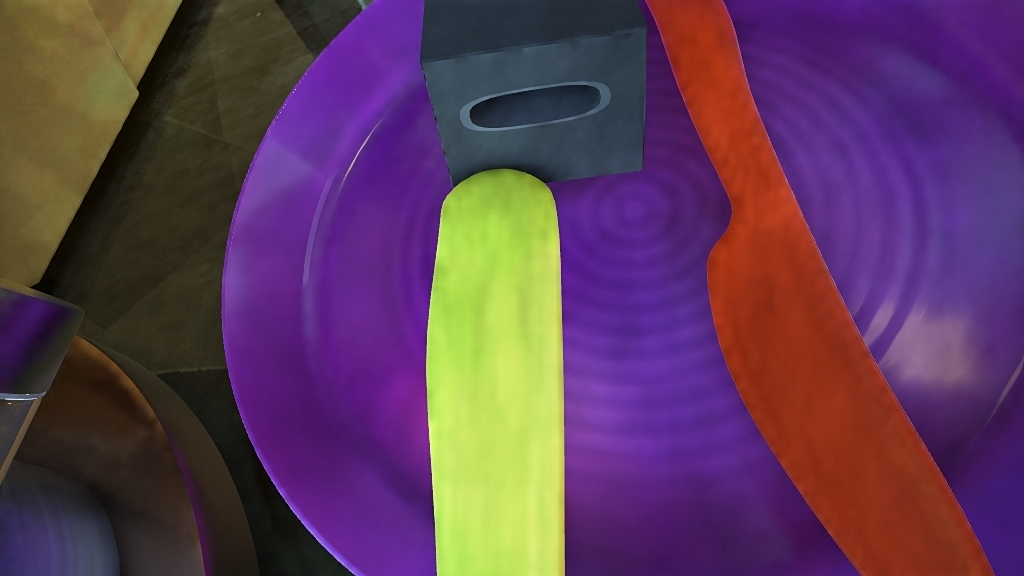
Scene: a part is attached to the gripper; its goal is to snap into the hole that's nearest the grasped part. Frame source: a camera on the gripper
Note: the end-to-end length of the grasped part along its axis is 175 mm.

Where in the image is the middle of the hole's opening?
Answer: (534,106)
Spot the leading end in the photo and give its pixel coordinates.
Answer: (494,172)
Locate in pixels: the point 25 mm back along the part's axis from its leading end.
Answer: (497,288)
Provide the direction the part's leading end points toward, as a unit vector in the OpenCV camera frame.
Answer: [-0.03, -0.79, 0.61]
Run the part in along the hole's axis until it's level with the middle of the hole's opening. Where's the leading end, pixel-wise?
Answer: (494,169)
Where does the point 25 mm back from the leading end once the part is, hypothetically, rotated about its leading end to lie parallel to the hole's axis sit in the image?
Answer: (500,280)
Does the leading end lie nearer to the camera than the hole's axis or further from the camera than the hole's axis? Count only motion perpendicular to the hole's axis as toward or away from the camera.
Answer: Further
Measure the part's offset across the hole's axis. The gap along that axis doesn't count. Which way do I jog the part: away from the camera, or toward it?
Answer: toward
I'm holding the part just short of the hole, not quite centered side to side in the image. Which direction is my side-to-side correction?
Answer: Rightward.
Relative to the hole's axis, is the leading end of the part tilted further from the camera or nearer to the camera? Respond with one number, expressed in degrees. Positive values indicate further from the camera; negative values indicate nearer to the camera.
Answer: -4
